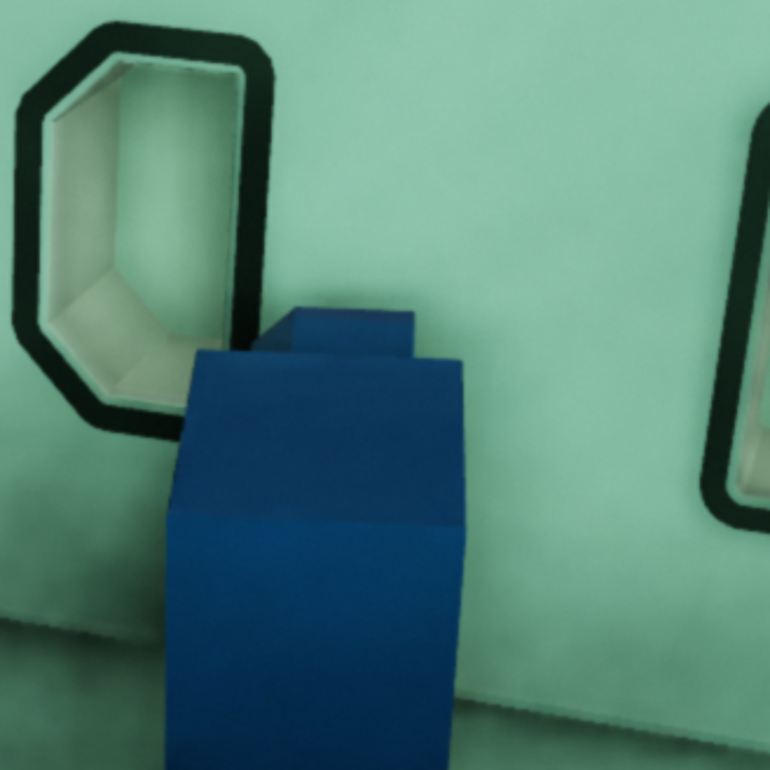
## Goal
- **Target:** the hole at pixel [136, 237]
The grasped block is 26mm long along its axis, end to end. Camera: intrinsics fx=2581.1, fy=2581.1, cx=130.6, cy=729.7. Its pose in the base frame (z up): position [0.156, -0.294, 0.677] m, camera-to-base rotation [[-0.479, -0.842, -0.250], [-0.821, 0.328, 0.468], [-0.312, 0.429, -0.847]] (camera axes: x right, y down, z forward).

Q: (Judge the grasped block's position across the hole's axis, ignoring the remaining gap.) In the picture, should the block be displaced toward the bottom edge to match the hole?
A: No

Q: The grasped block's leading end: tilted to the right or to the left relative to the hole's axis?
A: Left

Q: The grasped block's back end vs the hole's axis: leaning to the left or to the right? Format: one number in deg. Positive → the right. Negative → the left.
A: 12.5

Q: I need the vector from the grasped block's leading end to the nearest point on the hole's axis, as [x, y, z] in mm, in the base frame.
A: [13.4, 7.7, 0.0]

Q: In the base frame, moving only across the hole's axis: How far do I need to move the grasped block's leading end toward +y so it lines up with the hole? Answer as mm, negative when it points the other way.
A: 7.7

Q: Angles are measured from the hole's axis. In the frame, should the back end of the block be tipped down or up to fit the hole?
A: up

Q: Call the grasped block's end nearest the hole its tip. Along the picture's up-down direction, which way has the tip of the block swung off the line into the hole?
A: Upward

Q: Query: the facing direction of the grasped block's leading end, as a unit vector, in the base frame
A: [0.20, 0.13, -0.97]

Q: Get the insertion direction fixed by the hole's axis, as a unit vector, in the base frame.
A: [0.00, 0.00, -1.00]
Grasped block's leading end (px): (327, 459)
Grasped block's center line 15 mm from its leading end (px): (316, 607)
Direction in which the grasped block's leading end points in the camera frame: [0.10, -0.54, 0.83]
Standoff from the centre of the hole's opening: 9.8 mm
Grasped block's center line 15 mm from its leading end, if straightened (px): (246, 570)
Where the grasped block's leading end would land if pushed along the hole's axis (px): (372, 397)
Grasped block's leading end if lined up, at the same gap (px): (77, 288)
